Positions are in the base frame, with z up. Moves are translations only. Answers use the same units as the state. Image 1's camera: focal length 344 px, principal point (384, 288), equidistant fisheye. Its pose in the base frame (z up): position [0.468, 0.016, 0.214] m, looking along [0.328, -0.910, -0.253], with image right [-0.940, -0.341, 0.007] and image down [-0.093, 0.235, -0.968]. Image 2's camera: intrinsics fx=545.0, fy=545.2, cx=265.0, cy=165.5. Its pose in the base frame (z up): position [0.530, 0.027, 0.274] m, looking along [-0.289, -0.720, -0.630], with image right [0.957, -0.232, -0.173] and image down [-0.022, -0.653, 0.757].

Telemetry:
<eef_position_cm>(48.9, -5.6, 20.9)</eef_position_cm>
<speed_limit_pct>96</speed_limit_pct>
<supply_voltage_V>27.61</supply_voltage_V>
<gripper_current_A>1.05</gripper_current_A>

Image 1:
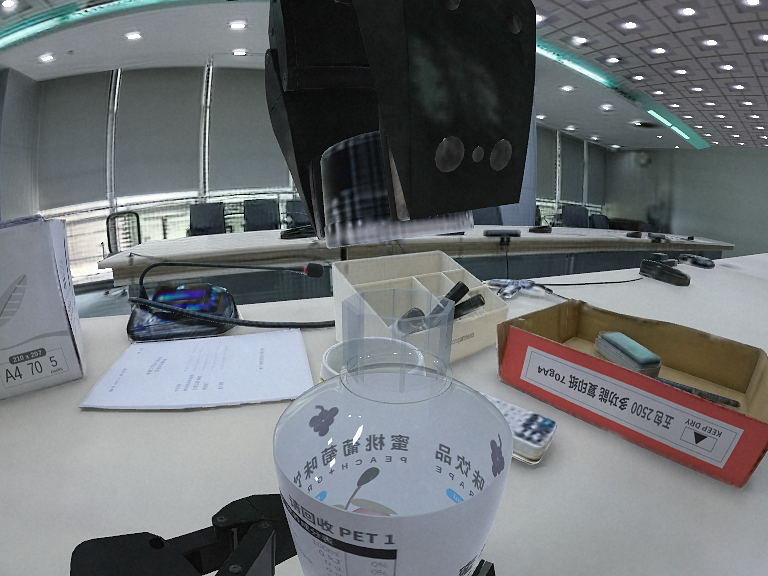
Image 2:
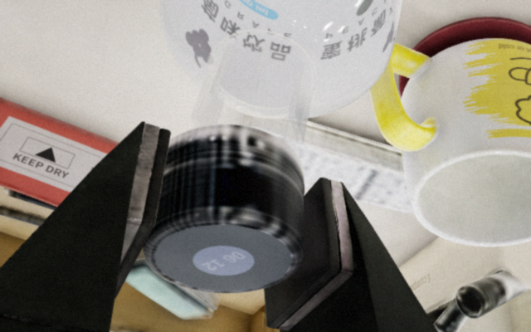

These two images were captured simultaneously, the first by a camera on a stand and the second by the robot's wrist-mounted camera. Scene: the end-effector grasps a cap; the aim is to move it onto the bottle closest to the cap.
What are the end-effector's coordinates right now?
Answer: (48.9, -5.6, 20.9)

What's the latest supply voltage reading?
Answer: 27.61 V

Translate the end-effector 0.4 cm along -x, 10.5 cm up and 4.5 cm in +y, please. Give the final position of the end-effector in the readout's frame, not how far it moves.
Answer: (48.5, -1.1, 31.4)
